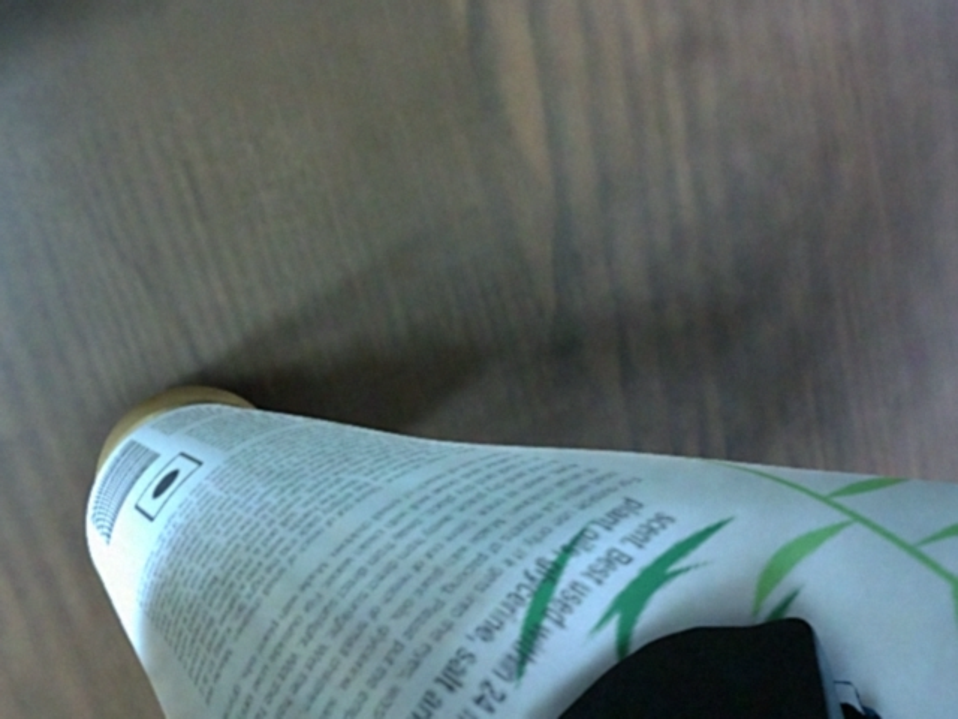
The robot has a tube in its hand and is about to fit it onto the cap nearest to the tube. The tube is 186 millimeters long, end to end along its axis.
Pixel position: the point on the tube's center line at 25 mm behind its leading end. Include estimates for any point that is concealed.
[235, 530]
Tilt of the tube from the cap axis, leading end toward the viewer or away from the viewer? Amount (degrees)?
5° away
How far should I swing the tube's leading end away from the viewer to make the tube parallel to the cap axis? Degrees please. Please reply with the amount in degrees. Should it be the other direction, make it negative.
-5
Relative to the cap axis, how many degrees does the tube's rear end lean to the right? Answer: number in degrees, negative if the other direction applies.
12
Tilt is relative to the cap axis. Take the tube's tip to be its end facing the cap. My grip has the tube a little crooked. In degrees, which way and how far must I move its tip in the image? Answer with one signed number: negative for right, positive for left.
-12°
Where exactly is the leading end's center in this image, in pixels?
[202, 511]
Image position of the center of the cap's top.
[201, 498]
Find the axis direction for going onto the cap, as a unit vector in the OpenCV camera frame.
[-0.37, -0.15, 0.92]
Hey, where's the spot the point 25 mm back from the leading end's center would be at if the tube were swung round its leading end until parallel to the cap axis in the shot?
[213, 549]
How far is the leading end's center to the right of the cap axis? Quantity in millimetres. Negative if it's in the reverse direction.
-0.4
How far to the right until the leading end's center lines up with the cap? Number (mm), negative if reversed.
0.4
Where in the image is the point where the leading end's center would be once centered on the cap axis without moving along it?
[205, 512]
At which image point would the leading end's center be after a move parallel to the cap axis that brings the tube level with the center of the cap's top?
[198, 497]
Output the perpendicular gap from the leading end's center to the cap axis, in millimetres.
0.6
